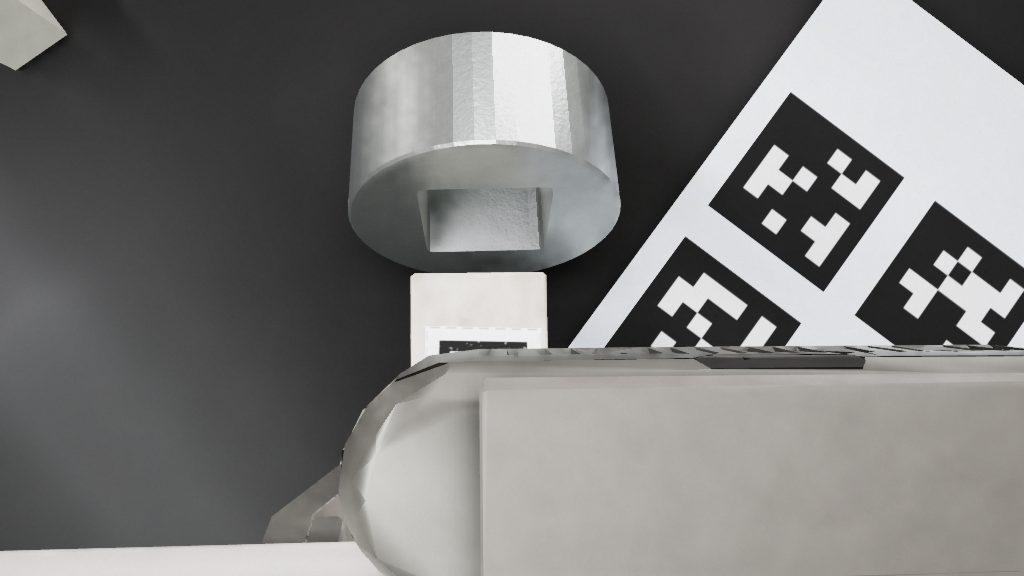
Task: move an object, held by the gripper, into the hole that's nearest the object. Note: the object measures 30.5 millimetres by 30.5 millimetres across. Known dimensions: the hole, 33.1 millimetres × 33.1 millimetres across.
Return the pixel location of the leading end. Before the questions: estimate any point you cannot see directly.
(478, 277)
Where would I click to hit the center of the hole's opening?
(485, 222)
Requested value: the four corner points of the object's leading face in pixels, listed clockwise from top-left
(410, 273), (546, 271), (534, 281), (420, 282)
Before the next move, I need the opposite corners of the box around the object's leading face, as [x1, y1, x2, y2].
[410, 271, 546, 282]
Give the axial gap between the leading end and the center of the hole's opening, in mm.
18.7 mm
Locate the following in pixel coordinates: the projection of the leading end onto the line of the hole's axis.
(487, 287)
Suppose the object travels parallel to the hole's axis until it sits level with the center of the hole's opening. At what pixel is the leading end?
(476, 210)
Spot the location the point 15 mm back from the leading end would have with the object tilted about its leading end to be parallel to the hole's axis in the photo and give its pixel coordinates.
(479, 336)
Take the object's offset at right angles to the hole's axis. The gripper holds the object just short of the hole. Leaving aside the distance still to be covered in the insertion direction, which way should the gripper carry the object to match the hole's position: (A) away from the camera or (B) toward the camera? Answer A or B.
A
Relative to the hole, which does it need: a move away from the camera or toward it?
away
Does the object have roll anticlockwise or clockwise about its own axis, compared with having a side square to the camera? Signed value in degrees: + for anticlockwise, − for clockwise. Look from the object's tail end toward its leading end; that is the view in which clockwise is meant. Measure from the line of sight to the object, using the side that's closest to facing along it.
-0.4
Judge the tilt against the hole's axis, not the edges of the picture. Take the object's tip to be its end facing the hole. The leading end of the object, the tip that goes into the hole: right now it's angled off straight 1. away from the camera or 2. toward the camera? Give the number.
2
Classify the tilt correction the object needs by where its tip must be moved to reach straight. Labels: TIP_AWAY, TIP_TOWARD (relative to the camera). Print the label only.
TIP_AWAY
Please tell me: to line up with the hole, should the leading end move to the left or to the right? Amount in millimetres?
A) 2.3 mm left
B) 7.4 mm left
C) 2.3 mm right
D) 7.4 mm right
C
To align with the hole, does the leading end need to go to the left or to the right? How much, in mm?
right, 2.3 mm
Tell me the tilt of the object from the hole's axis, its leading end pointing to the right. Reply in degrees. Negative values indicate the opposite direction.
1.0
